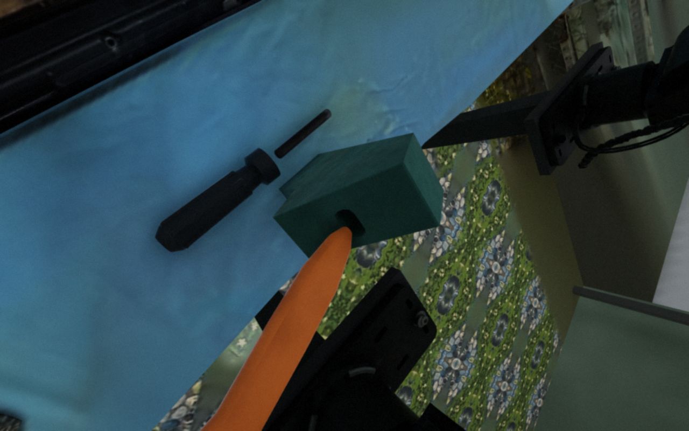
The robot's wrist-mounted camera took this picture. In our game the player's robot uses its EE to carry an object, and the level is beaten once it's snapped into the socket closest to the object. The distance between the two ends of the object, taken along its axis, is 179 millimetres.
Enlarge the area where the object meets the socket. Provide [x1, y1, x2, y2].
[240, 190, 420, 370]
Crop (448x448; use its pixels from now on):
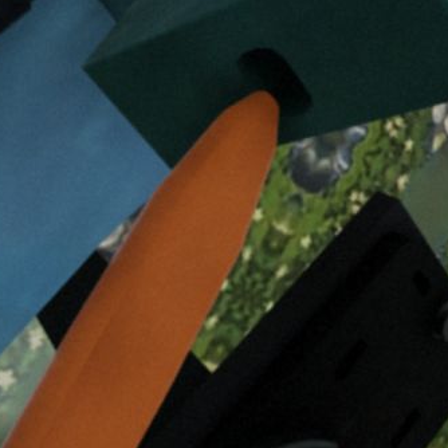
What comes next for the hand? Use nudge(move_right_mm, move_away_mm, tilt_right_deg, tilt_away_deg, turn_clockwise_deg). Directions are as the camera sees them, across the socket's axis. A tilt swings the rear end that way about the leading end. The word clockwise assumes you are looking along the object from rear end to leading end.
nudge(0.2, -4.9, 3, -5, 0)
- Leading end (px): [264, 102]
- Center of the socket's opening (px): [274, 83]
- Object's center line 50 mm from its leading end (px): [128, 343]
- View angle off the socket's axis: 45°
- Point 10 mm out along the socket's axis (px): [257, 120]
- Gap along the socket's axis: 1 mm
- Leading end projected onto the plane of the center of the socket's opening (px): [265, 99]
